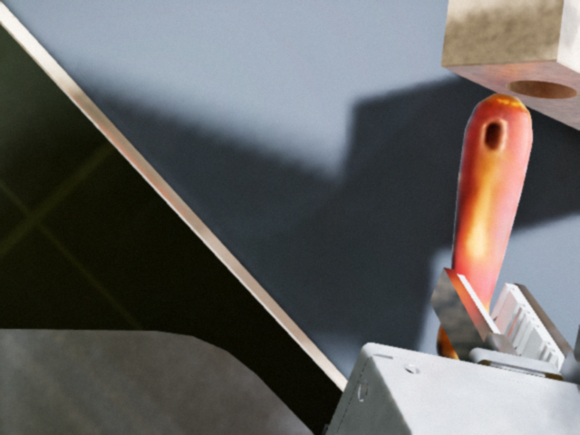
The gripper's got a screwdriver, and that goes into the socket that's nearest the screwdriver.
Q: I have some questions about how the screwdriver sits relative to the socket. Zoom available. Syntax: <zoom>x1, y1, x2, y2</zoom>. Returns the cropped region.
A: <zoom>220, 20, 580, 380</zoom>
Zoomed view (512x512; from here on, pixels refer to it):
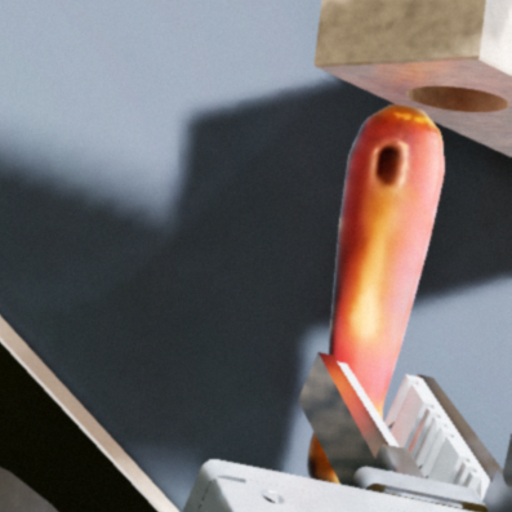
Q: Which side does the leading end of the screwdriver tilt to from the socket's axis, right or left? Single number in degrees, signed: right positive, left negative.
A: +3
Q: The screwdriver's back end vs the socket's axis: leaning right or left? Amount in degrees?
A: 3° left
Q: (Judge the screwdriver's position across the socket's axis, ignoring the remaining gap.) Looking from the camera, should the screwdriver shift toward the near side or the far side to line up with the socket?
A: Far side
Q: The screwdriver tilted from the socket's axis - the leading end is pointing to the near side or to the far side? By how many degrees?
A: 5° to the near side
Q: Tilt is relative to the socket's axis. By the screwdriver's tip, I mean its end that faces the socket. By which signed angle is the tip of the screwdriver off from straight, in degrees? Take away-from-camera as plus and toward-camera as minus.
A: -5°
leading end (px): [406, 108]
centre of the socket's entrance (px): [457, 99]
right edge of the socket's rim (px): [509, 105]
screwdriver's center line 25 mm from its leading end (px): [386, 223]
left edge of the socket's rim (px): [406, 93]
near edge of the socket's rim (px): [459, 87]
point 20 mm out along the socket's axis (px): [447, 189]
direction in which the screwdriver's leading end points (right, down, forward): [0.18, -0.98, 0.06]
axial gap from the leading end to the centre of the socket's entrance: 5 mm
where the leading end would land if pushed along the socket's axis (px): [408, 85]
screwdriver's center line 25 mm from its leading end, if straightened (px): [392, 222]
